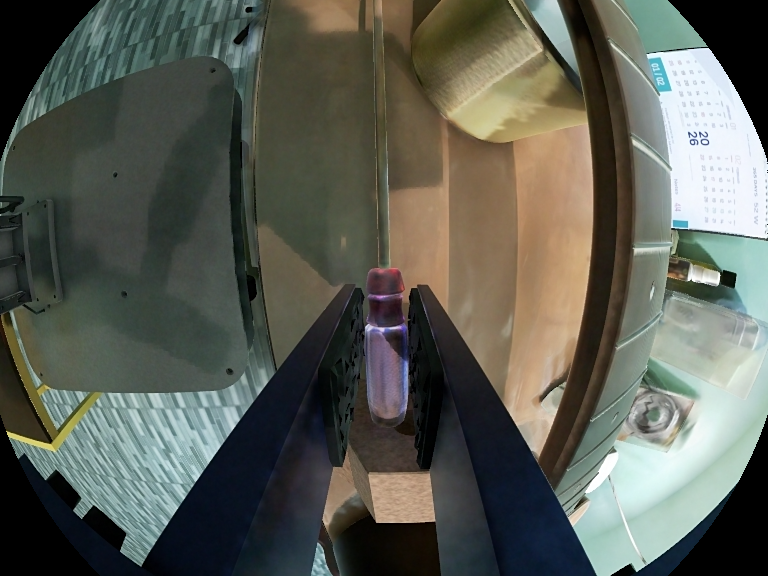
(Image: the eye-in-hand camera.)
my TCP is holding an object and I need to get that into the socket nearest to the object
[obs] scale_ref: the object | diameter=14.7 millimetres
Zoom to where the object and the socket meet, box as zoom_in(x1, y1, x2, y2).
zoom_in(250, 250, 480, 480)
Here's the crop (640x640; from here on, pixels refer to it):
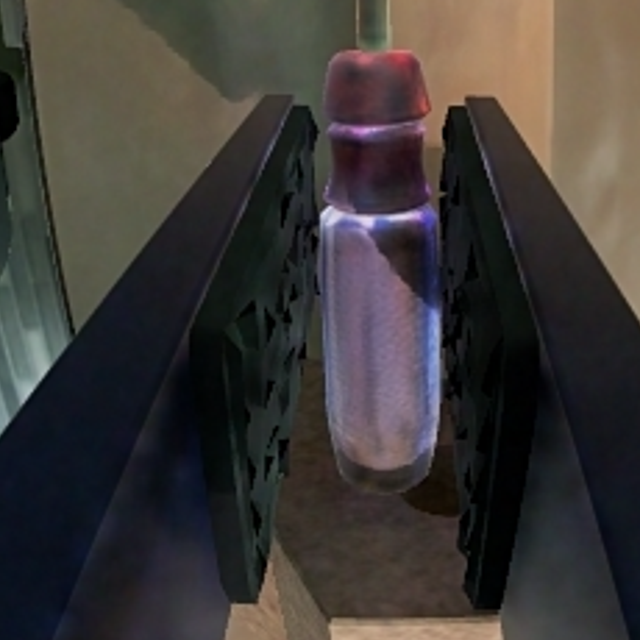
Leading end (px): [384, 473]
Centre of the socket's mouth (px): [451, 478]
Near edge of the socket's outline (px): [454, 516]
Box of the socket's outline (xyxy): [396, 444, 507, 516]
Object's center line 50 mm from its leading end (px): [375, 110]
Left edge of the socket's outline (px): [395, 480]
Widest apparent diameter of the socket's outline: 111 px
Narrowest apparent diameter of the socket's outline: 72 px
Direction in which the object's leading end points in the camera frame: [0.03, 0.99, 0.14]
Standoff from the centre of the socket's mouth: 2.1 mm
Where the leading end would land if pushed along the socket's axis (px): [385, 484]
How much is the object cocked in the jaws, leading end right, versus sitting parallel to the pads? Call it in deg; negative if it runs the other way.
2
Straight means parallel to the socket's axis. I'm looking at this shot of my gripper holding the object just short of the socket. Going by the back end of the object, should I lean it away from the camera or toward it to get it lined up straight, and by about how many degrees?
Toward the camera, 7°
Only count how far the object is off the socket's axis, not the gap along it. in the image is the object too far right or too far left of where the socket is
too far left
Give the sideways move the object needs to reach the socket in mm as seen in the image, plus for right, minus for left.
+9.1 mm
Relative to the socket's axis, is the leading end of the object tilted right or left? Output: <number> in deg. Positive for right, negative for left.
-1
